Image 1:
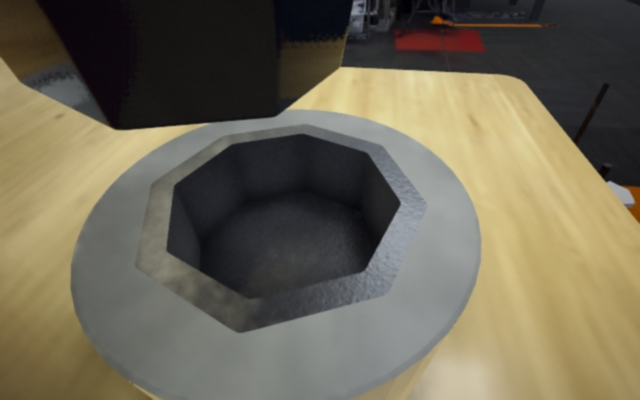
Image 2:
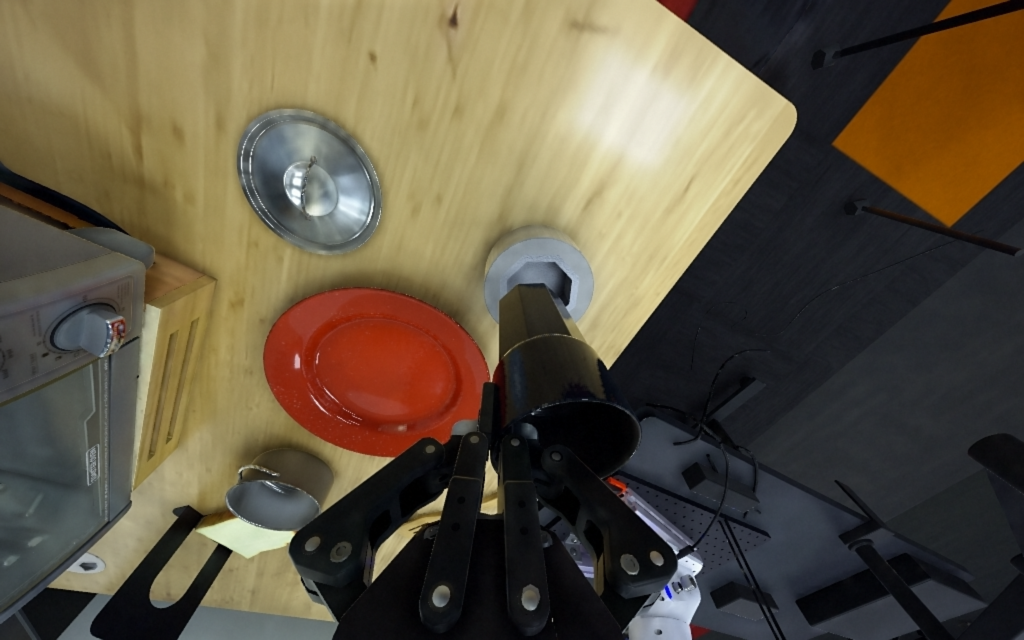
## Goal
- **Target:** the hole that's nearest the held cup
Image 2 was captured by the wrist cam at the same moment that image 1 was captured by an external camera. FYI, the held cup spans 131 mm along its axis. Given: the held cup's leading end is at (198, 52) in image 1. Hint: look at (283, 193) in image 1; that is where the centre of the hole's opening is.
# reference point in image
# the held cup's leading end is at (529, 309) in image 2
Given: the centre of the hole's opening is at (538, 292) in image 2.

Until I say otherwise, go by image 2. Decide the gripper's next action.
Tilt the held cup's back end 2 degrees to the left and 6 degrees nearer to the camera, pivoting on its leading end. Move the held cup 11.8 mm to the right and 4.6 mm further from the camera. Then guide it straight in.

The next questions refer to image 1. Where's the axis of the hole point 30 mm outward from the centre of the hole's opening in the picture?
(270, 89)

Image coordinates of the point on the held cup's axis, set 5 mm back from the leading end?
(192, 23)

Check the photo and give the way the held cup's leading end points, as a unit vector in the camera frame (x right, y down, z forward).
[-0.07, 0.68, 0.73]

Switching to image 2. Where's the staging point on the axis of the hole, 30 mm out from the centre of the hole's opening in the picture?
(542, 307)

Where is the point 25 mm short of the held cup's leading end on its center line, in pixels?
(533, 327)

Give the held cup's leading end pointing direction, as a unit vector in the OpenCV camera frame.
[-0.10, -0.57, 0.82]

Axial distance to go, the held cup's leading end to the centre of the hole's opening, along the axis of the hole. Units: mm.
38.2 mm

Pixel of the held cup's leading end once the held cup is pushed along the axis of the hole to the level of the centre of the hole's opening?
(525, 290)

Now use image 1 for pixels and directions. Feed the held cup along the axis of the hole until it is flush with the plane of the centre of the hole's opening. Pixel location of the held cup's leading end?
(237, 198)

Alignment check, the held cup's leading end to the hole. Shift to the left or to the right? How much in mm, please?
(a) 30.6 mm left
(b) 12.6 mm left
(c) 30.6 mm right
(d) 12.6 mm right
d

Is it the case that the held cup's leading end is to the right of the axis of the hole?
No
